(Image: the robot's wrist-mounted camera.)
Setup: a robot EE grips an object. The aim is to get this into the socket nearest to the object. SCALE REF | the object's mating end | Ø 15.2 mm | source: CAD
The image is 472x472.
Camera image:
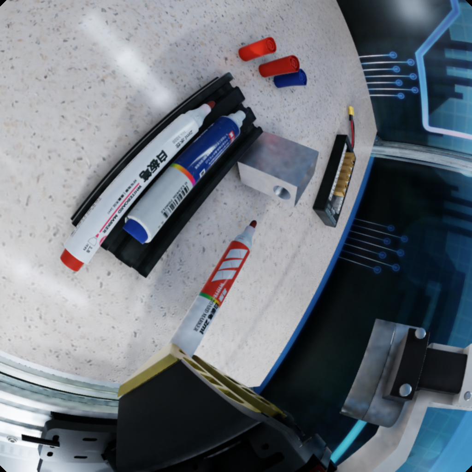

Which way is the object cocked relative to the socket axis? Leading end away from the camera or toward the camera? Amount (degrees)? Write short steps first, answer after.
If it were straight, the object would be seen about 68° from end-on
It's seen about 54° from end-on
Its back end leans 68 - 54 = 14° toward the camera, so its leading end points away from the camera
=> 14 degrees away
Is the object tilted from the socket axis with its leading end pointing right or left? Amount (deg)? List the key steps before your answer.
Leading end at (255, 220)
50 mm back along its center line: (223, 276)
If it were straight, that would be at (216, 276)
The difference has a component of 5.2 px right
At about 1.51 px/mm, that's 5.2 / 1.51 = 3.4 mm
Its back end leans asin(3.4 / 50) = 4° that way, so its leading end points left
=> 4 degrees left
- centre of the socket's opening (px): (281, 192)
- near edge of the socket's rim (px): (284, 188)
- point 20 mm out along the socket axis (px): (269, 211)
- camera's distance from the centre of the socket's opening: 18.6 cm
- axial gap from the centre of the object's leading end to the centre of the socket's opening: 33.8 mm
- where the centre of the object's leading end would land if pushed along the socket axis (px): (277, 188)
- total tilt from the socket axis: 15 degrees
